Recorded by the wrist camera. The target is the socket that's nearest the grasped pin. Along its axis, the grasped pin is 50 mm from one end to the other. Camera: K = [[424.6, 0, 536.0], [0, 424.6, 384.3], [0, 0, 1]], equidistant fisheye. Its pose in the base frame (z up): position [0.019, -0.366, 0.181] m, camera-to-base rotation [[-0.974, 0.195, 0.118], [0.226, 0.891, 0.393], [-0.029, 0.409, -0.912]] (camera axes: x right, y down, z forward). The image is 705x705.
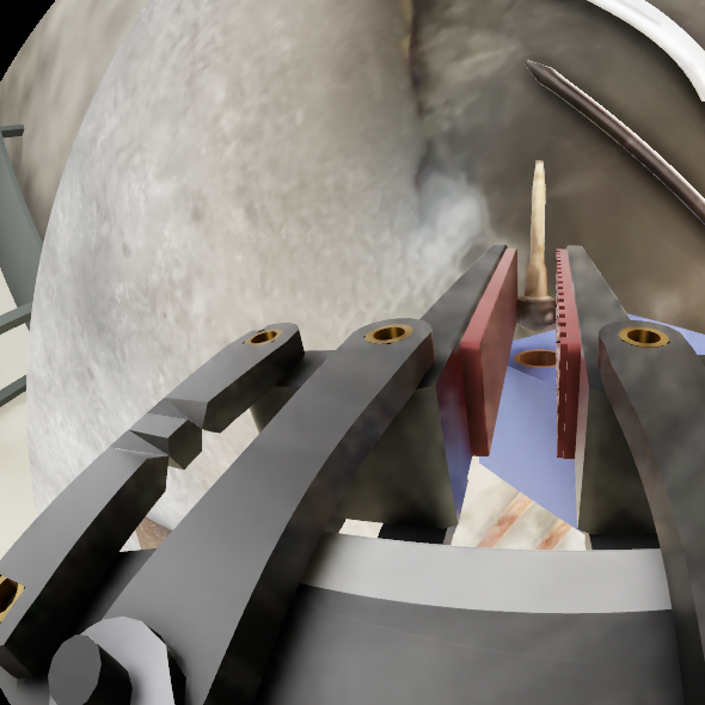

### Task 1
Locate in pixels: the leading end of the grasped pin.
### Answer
(535, 328)
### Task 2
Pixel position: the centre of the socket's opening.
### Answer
(541, 358)
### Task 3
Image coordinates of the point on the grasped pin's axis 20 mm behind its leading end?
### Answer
(537, 262)
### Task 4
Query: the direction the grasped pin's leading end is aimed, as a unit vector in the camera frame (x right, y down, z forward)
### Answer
[-0.03, 0.92, 0.40]
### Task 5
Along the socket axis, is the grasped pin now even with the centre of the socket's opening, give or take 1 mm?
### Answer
No
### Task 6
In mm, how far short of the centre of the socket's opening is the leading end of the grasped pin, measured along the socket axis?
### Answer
8.6 mm
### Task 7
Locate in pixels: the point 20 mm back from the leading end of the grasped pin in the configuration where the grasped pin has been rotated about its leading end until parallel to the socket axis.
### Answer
(536, 262)
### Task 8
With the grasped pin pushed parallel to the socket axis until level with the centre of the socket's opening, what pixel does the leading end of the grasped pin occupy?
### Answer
(535, 355)
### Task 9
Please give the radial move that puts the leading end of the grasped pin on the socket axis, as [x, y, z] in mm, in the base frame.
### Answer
[-2.0, 0.5, 2.7]
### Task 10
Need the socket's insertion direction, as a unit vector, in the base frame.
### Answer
[0.24, 0.97, 0.00]
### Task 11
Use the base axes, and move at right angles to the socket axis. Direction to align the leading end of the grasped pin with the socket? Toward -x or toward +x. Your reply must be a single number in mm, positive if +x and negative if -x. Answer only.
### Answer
-2.0
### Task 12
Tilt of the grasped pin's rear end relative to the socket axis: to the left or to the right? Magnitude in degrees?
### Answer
1° right
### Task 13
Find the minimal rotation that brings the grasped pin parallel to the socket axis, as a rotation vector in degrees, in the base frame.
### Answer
[0, 0, 1]
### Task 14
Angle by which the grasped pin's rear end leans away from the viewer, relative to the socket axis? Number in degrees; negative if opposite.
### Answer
0
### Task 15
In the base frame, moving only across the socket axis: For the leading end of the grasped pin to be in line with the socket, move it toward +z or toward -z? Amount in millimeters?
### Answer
2.7 mm +z
